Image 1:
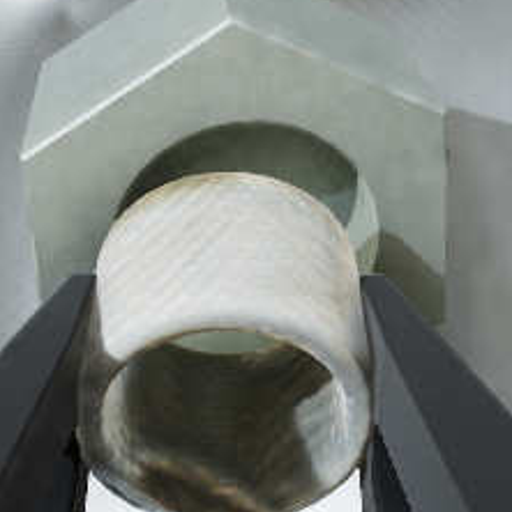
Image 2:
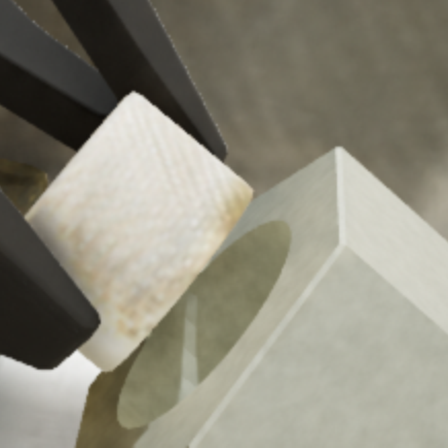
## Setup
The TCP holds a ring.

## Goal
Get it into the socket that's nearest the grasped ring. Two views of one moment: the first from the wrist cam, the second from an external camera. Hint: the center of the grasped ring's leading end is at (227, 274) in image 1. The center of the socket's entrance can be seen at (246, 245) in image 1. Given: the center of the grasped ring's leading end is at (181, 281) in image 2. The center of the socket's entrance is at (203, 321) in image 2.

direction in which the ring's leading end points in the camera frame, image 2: [0.77, 0.64, 0.03]

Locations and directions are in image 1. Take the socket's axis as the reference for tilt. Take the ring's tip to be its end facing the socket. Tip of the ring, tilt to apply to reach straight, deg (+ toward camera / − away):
-9°

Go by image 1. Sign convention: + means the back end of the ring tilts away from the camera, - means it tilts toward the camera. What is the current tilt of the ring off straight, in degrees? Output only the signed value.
+9
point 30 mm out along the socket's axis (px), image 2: (22, 169)
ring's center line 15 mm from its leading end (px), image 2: (90, 205)

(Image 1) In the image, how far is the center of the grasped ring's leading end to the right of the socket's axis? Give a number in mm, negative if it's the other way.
-2.7

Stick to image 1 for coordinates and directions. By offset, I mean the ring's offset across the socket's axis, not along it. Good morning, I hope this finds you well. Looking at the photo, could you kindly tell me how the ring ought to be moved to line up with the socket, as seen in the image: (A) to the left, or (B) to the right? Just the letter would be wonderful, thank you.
B
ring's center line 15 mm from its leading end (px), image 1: (225, 382)
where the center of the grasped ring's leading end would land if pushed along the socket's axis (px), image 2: (210, 305)
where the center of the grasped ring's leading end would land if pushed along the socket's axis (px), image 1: (223, 249)
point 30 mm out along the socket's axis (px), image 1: (280, 430)

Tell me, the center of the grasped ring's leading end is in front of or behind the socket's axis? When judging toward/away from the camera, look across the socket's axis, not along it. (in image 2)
behind

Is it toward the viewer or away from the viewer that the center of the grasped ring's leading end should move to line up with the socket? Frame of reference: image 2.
toward
